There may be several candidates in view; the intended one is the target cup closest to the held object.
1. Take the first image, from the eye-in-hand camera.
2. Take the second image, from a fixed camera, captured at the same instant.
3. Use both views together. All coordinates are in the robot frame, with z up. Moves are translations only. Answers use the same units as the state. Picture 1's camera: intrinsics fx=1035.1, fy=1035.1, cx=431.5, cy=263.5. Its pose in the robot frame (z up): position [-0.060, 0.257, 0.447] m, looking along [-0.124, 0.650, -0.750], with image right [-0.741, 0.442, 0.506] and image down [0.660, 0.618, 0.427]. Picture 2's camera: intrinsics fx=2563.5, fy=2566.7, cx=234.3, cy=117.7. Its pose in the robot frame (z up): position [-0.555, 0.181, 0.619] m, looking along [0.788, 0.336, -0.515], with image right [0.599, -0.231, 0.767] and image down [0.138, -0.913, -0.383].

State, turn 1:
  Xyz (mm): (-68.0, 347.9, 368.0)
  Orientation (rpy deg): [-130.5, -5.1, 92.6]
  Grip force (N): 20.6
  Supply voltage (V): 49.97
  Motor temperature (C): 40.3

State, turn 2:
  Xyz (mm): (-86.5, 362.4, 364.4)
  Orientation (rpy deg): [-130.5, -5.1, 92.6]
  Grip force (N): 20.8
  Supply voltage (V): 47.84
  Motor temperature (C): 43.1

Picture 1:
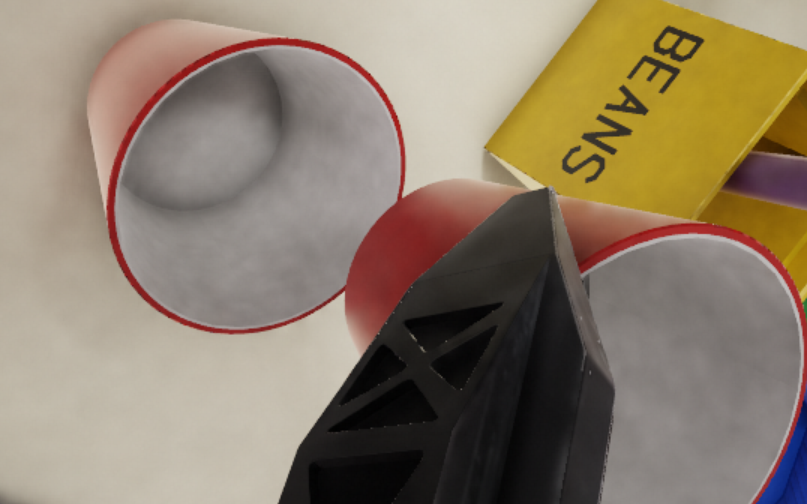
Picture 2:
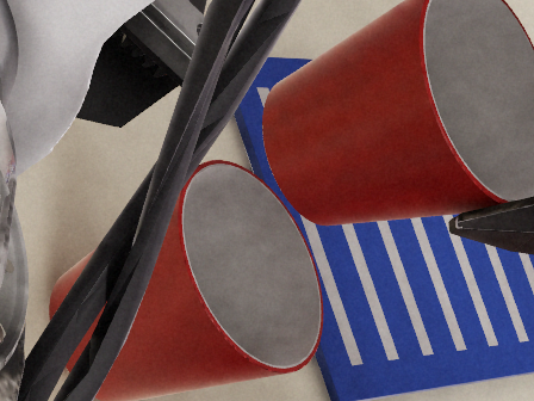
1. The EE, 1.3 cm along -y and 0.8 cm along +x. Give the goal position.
(-78.5, 349.4, 364.4)
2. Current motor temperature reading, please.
43.1 C
